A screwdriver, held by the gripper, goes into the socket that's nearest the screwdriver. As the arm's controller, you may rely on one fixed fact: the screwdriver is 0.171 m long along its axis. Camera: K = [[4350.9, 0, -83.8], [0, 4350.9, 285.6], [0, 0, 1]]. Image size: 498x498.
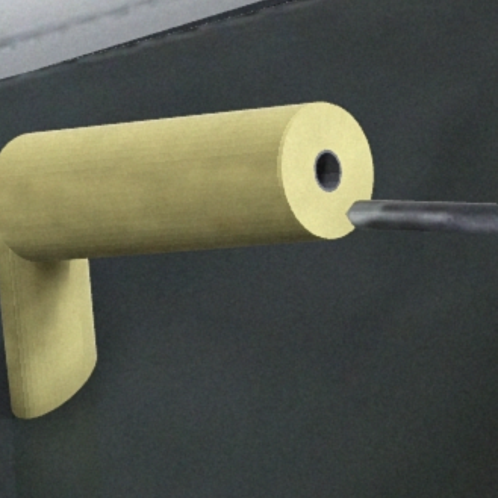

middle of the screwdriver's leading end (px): (345, 214)
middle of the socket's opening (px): (327, 170)
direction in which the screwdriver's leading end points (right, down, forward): [-0.56, -0.02, 0.83]
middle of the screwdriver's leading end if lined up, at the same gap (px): (357, 168)
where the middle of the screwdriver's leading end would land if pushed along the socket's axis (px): (315, 216)
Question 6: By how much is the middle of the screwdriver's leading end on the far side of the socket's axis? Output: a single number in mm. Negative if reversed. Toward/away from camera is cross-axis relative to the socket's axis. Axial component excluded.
-3.0
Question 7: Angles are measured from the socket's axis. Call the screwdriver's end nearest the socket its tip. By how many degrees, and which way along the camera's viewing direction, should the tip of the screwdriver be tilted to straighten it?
9° toward the camera
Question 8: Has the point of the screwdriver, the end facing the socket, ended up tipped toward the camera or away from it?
Away from it
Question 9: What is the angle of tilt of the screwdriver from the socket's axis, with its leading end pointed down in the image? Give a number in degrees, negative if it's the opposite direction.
-4
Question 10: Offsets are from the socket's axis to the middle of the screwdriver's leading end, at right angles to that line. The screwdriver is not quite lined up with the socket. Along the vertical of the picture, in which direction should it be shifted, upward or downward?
Upward
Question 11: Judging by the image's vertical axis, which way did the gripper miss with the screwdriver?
Down
